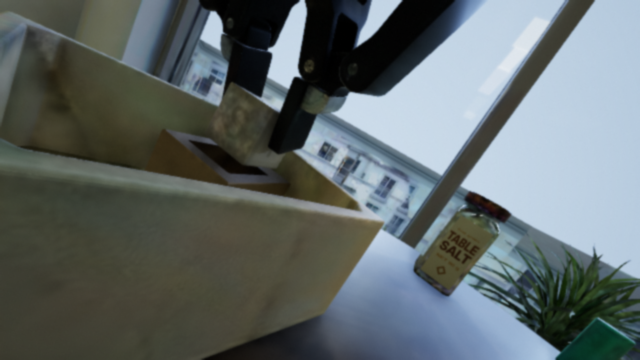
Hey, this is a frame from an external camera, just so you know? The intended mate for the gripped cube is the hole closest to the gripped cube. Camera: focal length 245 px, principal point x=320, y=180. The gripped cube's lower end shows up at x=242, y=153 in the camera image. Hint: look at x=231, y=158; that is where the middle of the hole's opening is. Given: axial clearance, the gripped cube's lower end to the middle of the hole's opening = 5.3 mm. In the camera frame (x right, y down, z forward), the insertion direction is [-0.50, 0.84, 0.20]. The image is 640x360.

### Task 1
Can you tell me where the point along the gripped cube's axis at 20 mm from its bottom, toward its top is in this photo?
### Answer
x=259, y=121

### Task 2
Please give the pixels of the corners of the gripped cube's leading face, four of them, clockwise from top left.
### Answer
x=203, y=134, x=242, y=143, x=276, y=169, x=242, y=165

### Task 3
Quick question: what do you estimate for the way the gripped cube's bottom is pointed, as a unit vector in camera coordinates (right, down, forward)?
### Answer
[-0.53, 0.83, 0.19]

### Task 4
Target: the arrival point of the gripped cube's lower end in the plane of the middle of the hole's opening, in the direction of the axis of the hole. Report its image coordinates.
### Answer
x=238, y=161

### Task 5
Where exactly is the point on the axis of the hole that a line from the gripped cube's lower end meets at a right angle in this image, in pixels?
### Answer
x=235, y=150

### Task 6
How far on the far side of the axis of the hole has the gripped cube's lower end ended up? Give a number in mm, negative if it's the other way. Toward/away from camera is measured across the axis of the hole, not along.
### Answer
+1.6

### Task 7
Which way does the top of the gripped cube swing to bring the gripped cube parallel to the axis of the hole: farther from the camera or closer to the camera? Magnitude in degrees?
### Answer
0°
